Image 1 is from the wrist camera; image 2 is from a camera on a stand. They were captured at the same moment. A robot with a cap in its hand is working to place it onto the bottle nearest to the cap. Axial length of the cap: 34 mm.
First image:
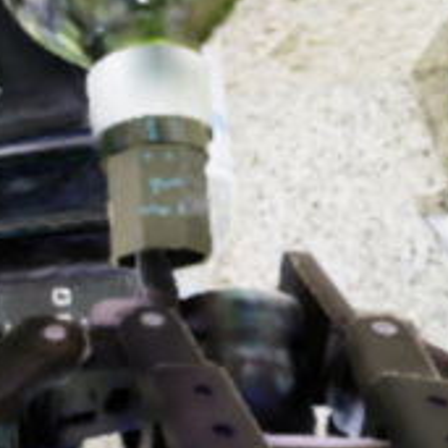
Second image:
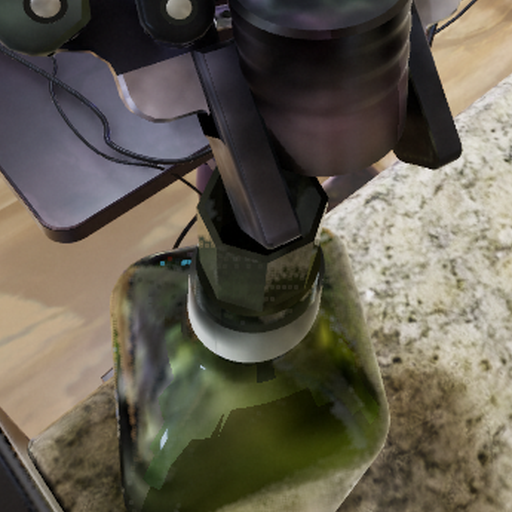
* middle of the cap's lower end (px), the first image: (232,313)
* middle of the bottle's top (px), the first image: (160,260)
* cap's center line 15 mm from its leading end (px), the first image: (237,377)
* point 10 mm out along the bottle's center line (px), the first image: (163,300)
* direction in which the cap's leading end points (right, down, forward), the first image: [0.04, -0.90, 0.43]
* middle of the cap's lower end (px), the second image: (327,115)
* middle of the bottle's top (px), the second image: (264,202)
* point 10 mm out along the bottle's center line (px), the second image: (266,177)
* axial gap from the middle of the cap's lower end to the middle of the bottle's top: 14.8 mm
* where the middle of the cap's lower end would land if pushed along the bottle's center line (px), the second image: (320,154)
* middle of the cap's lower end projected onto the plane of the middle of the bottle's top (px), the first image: (227,252)

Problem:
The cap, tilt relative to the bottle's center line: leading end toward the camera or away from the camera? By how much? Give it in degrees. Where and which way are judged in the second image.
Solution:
toward, 7.4°

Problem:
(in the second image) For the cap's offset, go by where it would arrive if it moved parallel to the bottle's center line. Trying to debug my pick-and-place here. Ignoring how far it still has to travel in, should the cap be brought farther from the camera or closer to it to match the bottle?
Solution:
Closer

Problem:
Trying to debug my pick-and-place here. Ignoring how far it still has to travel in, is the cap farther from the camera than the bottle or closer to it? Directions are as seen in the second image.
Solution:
Farther

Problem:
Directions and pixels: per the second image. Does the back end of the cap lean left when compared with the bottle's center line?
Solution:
yes

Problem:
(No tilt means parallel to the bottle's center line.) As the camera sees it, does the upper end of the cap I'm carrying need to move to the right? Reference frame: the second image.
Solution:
Yes
